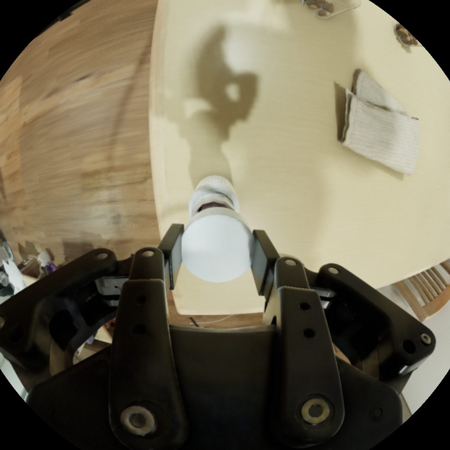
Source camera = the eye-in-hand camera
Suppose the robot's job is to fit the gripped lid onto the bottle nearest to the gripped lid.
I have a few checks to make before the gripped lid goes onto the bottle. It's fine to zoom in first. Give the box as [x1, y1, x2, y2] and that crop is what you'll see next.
[150, 180, 270, 300]
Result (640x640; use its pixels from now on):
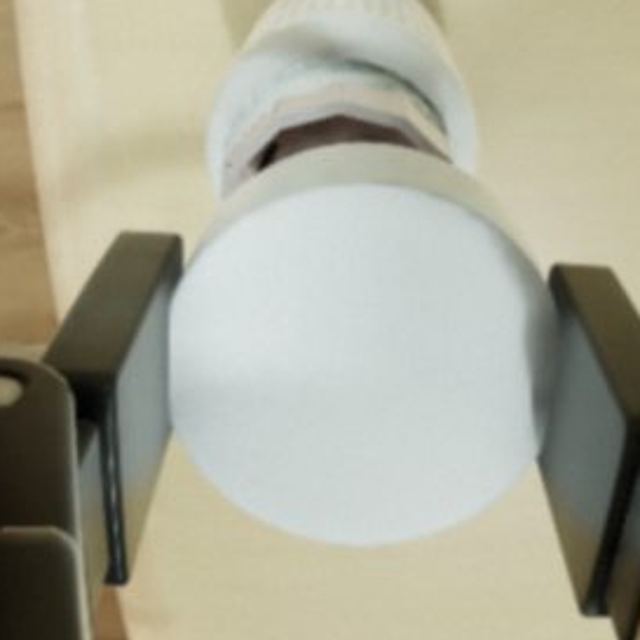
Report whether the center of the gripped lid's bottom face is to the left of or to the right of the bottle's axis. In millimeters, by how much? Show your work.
Leading end at [363, 319], bottle at [341, 223]
Gap along the axis ≈ 30.7 mm
Pushed straight on, it lands at [362, 224]
Its miss has a component of 21.3 px to the right
Scale that way ≈ 6.66 px/mm
Offset = 21.3 / 6.66 = 3.2 mm
Final answer: right, 3.2 mm
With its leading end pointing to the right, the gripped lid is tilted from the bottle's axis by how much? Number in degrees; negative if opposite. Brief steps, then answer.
Leading end at [363, 319]
10 mm back along its center line: [362, 354]
If it were straight, that would be at [363, 360]
The difference has a component of 0.8 px to the left
At about 8.9 px/mm, that's 0.8 / 8.9 = 0.1 mm
Its back end leans asin(0.1 / 10) = 1° that way, so its leading end points to the right
Final answer: +1
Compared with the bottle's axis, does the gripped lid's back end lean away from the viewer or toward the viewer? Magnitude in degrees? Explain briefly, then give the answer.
Leading end at [363, 319]
10 mm back along its center line: [362, 354]
If it were straight, that would be at [363, 360]
The difference has a component of 5.8 px toward the viewer
At about 7.71 px/mm, that's 5.8 / 7.71 = 0.8 mm
Its back end leans asin(0.8 / 10) = 5° that way, so its leading end points away from the viewer
Final answer: toward, 5°
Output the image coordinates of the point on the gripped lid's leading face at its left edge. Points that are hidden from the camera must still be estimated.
[183, 314]
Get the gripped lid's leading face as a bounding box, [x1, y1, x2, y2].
[183, 141, 541, 473]
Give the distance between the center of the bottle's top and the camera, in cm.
14.7 cm
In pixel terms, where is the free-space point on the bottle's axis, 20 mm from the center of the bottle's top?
[338, 280]
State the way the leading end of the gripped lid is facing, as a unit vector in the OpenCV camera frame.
[-0.03, -0.32, 0.95]
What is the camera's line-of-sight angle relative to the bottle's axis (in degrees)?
22°
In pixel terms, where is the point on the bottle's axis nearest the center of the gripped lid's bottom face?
[336, 318]
